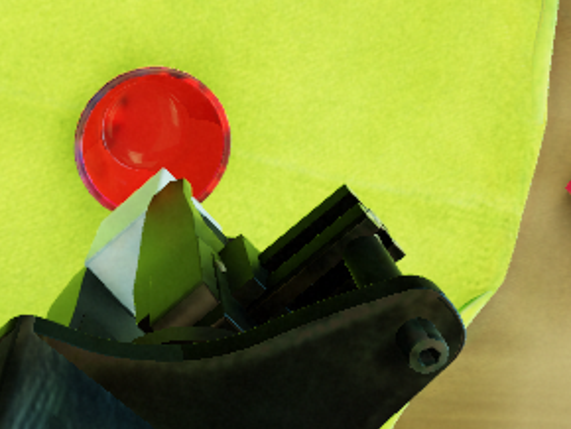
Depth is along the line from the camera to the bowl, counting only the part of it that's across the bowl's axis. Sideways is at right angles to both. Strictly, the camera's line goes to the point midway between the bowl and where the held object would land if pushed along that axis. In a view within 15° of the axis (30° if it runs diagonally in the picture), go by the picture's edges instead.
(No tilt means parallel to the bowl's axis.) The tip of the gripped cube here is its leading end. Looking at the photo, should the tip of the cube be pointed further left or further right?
It should be pointed further left.
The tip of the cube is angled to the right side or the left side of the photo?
It is angled to the right side.
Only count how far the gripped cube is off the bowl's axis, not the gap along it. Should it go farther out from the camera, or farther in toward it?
Farther in toward the camera, 16.3 mm.
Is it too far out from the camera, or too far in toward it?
Too far out from the camera, 16.3 mm.
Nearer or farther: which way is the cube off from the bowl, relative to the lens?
Farther
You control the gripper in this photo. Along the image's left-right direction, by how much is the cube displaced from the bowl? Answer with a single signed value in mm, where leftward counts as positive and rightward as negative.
+6.7 mm
